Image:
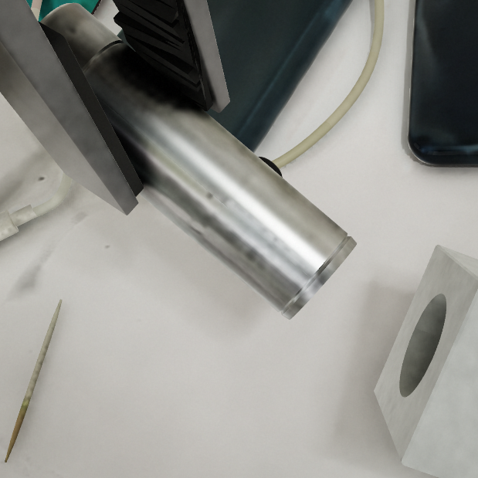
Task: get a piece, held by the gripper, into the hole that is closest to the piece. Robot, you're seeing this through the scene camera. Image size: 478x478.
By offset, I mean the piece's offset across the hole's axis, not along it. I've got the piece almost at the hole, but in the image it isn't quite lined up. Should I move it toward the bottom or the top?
bottom
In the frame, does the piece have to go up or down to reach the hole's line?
It has to go down in the frame.
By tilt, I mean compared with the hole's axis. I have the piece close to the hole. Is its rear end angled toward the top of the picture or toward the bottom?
Top
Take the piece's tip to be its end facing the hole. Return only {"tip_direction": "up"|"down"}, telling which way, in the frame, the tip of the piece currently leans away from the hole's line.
{"tip_direction": "down"}
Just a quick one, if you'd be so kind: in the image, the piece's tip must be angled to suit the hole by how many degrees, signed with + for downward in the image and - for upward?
-21°
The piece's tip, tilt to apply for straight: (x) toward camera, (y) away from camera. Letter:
y
